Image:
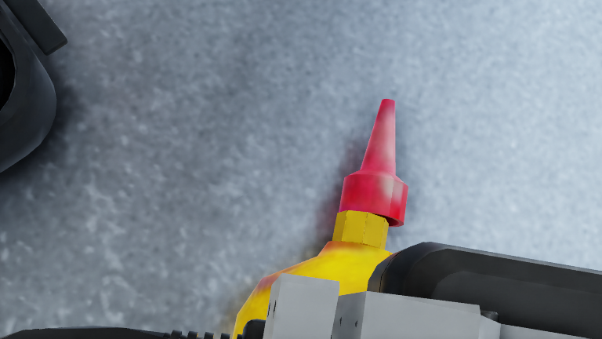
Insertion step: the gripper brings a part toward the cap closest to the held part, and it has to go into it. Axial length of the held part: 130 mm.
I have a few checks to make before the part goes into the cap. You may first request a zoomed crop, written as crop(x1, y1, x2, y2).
crop(290, 150, 440, 300)
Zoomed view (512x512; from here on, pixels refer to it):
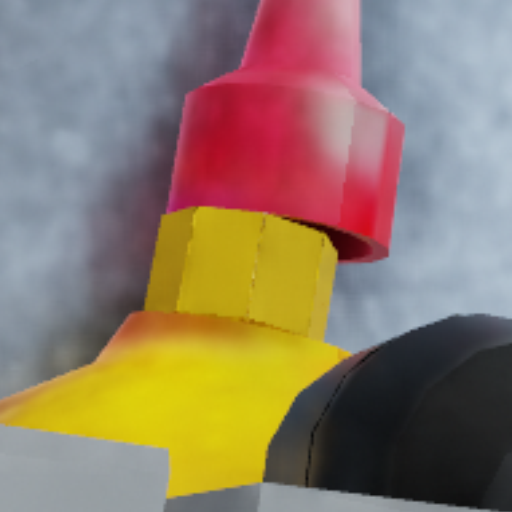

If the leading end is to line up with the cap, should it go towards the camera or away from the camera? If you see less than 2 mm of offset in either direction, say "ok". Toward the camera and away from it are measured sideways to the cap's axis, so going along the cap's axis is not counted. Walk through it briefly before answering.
Leading end at (249, 234), cap at (277, 234)
Gap along the axis ≈ 1.6 mm
Pushed straight in, it lands at (253, 216)
Its miss has a component of 13.9 px towards the camera
Scale that way ≈ 2.33 px/mm
Offset = 13.9 / 2.33 = 6.0 mm
Final answer: Away

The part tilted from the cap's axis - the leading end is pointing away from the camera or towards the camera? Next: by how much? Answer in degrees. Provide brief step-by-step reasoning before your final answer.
Leading end at (249, 234)
20 mm back along its center line: (209, 465)
If it were straight, that would be at (209, 467)
The difference has a component of 1.5 px towards the camera
At about 1.22 px/mm, that's 1.5 / 1.22 = 1.2 mm
Its rear end leans asin(1.2 / 20) = 3° that way, so its leading end points away from the camera
Final answer: Away, 3°

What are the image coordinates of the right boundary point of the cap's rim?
(373, 251)

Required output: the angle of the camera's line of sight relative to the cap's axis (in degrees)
79°

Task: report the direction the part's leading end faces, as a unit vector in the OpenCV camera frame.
[0.19, -0.93, 0.31]

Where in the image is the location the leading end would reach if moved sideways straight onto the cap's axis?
(274, 252)
